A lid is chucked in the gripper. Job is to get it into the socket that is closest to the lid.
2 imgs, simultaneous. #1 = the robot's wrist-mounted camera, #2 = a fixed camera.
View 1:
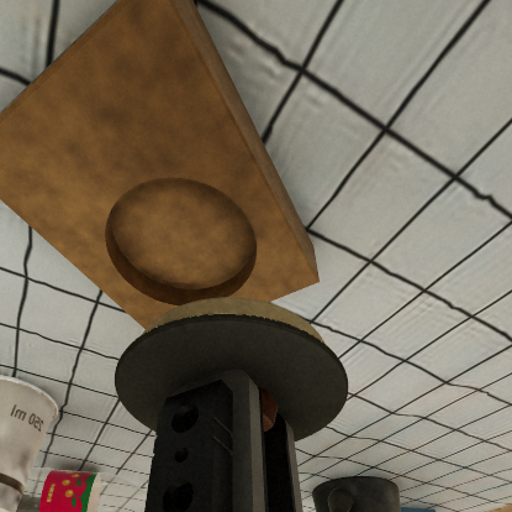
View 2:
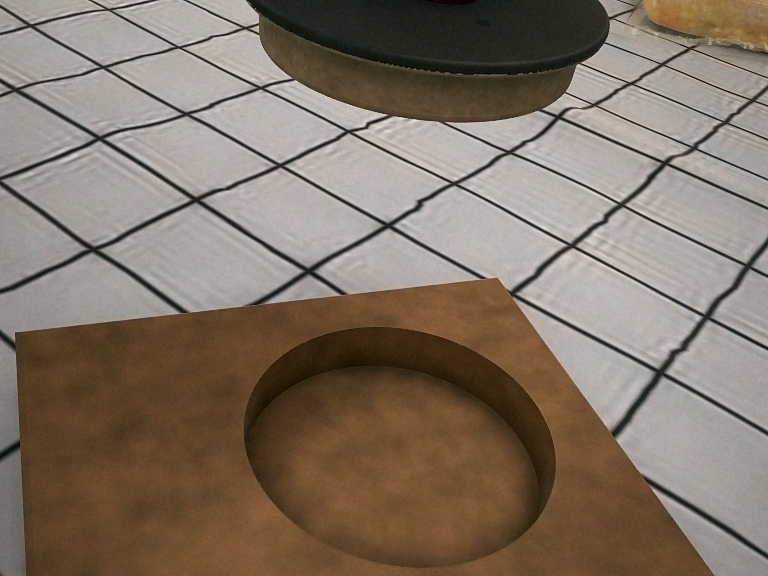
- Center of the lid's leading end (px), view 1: x=231, y=366
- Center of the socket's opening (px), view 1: x=181, y=252
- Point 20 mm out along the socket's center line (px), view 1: x=176, y=285
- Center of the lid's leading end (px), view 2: x=416, y=51
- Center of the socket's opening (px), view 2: x=401, y=430
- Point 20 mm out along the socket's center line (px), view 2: x=419, y=355
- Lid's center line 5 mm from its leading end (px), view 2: x=420, y=22
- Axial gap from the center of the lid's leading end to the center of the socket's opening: 67.2 mm
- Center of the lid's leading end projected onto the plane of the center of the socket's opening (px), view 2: x=364, y=344
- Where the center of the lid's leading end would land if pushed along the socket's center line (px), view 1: x=236, y=226

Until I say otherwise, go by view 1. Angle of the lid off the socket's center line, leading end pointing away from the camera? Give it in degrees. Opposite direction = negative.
1

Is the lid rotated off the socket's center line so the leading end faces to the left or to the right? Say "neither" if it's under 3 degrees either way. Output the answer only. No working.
neither

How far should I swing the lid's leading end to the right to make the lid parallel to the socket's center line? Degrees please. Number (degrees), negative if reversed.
-1

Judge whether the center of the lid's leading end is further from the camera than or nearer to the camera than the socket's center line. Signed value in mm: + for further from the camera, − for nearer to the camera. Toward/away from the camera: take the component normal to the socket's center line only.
-15.0

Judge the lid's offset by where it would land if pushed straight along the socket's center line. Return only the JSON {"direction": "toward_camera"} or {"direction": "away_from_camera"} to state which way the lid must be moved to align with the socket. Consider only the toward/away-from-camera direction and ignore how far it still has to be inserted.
{"direction": "away_from_camera"}

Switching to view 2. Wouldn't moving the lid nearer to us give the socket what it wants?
Yes

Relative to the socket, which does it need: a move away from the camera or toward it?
toward
